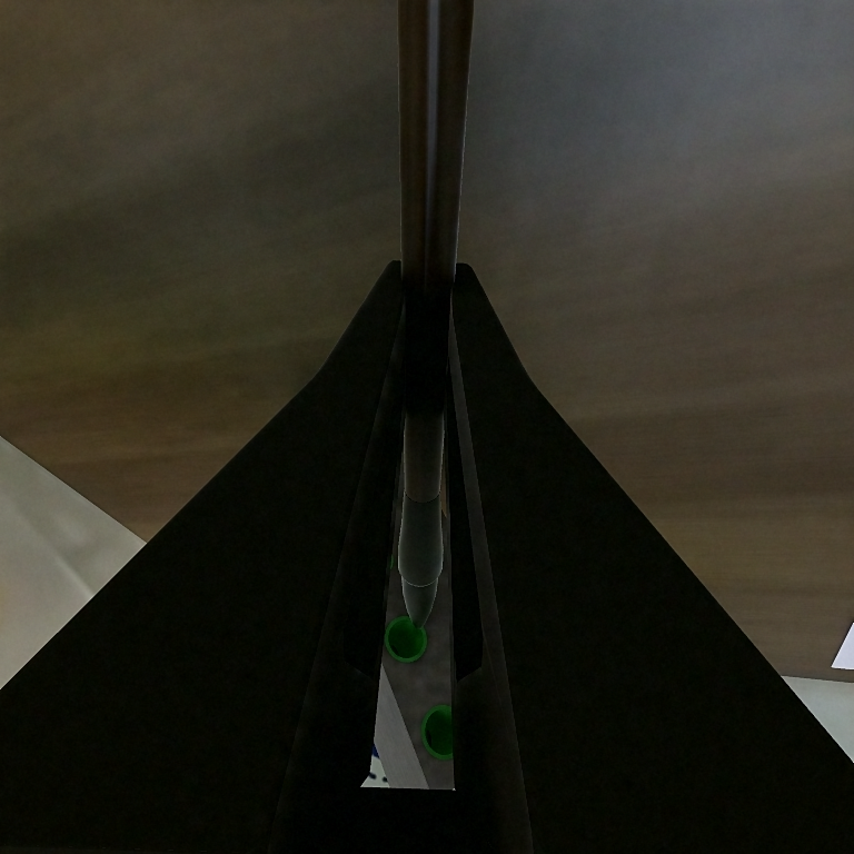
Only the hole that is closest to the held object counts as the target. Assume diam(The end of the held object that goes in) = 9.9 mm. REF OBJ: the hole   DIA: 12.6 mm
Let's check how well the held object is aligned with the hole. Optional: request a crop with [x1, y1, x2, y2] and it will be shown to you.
[370, 570, 490, 690]
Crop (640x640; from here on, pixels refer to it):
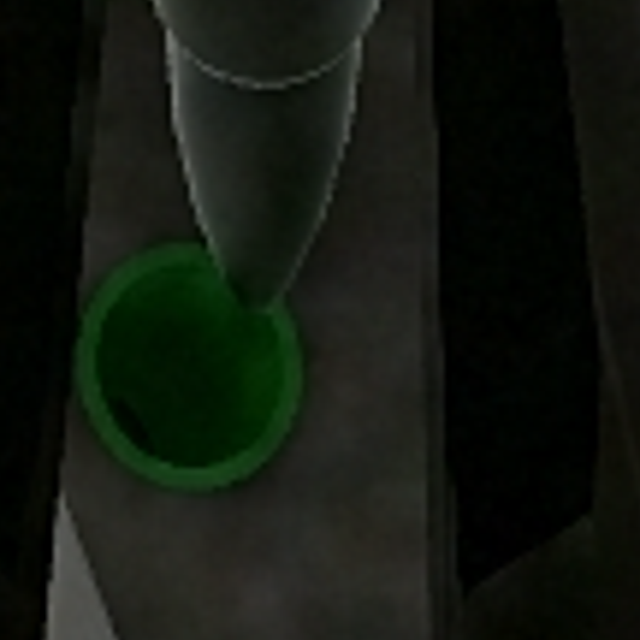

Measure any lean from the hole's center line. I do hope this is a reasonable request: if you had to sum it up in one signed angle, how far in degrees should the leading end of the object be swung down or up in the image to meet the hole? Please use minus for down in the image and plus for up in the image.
+8°

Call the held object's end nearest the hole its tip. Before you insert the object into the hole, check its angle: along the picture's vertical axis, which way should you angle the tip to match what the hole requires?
Up

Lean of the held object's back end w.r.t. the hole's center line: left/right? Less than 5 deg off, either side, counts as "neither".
left

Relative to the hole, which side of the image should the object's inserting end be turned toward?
Left
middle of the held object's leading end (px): (257,304)
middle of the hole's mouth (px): (190,363)
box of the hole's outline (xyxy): [96, 263, 282, 467]
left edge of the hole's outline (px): (96,355)
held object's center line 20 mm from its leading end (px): (261,152)
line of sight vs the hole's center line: 21 deg
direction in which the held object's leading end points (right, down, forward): [-0.02, 0.70, 0.71]
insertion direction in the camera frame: [-0.31, 0.57, 0.76]
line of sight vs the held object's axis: 23 deg
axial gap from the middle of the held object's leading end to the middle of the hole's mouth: 16 mm
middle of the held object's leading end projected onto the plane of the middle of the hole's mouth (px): (184,369)
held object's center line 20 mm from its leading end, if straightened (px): (364,206)
